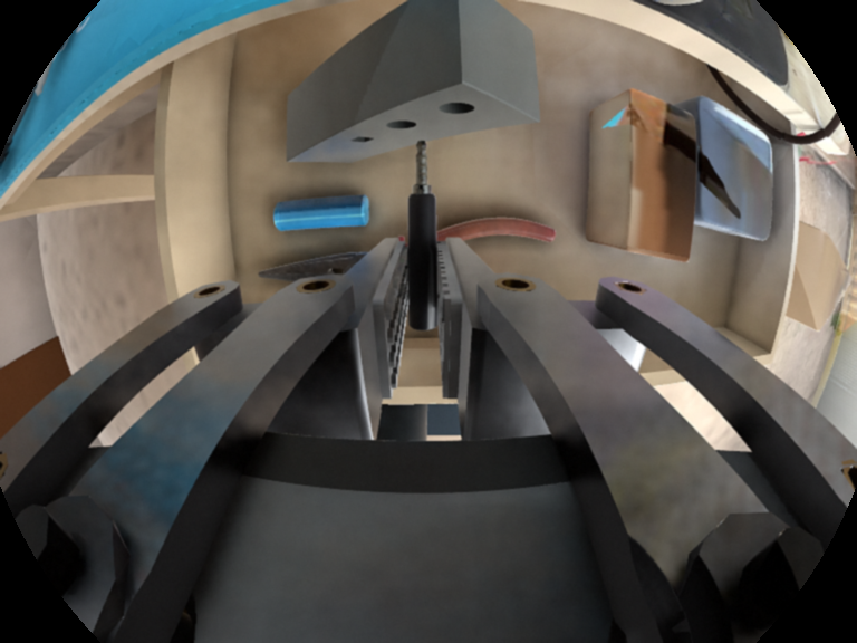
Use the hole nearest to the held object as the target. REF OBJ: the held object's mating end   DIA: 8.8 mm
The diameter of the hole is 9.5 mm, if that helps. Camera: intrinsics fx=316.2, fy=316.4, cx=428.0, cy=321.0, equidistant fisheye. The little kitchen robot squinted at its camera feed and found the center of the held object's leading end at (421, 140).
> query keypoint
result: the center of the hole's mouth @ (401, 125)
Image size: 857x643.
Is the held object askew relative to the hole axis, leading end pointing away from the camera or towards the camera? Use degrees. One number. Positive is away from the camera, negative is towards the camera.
-4

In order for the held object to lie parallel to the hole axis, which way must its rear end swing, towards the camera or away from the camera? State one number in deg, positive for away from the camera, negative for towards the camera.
-4

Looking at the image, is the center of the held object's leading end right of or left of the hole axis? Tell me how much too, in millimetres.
6.1 mm right

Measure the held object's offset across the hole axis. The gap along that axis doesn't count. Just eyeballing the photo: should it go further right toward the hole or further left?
It should go further left.

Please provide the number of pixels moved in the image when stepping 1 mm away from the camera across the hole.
0.8

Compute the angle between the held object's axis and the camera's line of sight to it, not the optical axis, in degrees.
81

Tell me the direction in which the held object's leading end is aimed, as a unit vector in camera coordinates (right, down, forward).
[-0.01, -0.92, -0.40]

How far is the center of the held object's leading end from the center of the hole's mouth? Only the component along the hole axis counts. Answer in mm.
5.8 mm

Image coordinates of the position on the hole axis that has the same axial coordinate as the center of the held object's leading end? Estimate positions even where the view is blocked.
(401, 141)

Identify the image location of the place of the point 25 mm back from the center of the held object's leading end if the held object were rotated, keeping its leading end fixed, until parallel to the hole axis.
(422, 218)

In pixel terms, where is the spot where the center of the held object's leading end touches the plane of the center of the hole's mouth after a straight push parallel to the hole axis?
(421, 123)
